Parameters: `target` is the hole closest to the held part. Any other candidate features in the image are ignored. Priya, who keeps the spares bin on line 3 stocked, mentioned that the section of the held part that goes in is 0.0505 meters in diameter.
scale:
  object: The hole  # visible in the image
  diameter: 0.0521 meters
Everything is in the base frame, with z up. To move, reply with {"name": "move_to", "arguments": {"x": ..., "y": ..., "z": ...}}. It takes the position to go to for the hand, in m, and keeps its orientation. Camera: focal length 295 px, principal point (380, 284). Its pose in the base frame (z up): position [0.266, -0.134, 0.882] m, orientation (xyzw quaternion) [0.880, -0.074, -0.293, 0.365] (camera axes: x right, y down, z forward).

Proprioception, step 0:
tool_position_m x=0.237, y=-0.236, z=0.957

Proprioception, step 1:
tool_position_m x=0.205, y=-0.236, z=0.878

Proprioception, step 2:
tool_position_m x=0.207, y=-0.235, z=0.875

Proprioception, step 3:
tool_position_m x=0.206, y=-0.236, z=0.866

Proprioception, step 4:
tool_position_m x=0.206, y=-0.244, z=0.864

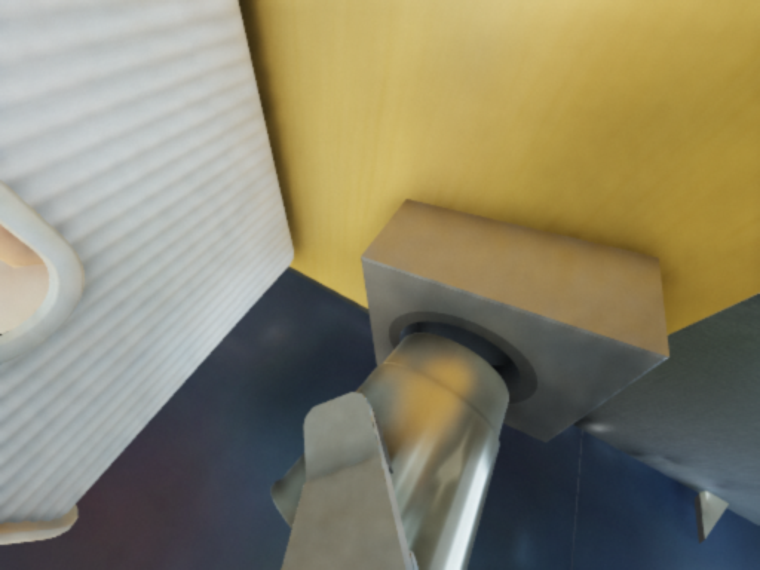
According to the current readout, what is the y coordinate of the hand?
-0.244 m

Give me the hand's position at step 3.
x=0.206, y=-0.236, z=0.866
